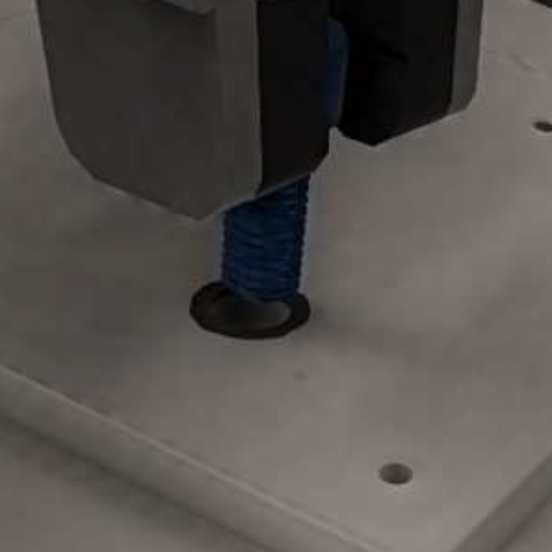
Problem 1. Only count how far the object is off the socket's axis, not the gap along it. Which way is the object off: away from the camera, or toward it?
toward

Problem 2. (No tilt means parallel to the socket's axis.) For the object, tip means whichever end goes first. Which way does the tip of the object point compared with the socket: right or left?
Left

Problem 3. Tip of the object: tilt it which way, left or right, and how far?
6.4° to the right

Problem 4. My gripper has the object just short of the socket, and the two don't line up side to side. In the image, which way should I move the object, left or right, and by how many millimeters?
Left, 1.3 mm

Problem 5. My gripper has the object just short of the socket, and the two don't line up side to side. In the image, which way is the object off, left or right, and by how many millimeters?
Right, 1.3 mm
